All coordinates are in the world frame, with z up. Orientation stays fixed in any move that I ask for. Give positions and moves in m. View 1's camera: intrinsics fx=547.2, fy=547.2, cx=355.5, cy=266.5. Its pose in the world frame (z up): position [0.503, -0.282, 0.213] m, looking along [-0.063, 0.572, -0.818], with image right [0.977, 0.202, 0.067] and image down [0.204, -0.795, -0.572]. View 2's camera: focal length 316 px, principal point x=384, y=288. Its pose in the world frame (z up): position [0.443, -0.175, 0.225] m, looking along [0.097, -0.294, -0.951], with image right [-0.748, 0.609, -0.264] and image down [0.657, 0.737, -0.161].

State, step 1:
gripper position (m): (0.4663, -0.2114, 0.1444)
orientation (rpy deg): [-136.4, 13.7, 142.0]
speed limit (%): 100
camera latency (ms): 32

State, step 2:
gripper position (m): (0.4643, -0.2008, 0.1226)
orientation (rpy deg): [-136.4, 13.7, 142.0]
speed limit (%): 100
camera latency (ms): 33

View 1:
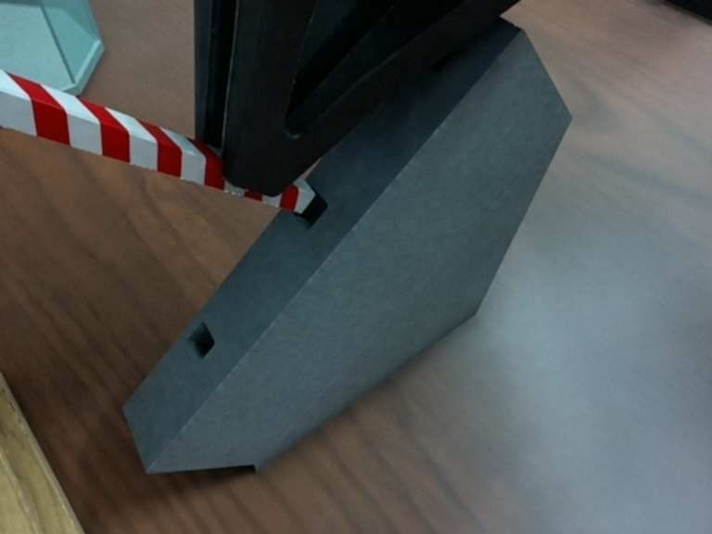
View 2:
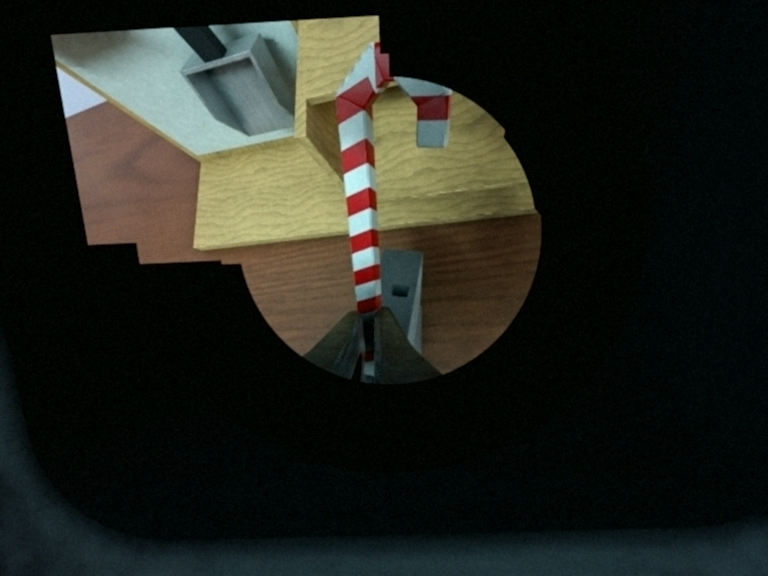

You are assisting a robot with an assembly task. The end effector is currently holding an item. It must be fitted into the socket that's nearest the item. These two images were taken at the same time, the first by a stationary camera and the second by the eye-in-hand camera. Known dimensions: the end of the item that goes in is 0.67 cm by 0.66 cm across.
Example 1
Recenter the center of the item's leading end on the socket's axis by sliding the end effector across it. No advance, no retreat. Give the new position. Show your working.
Now at (0.4643, -0.2008, 0.1226)
Move by (-0.0022, -0.0005, -0.0019)
x: 0.4643 - 0.0022 = 0.4621
y: -0.2008 - 0.0005 = -0.2013
z: 0.1226 - 0.0019 = 0.1207
So: (0.4621, -0.2013, 0.1207)
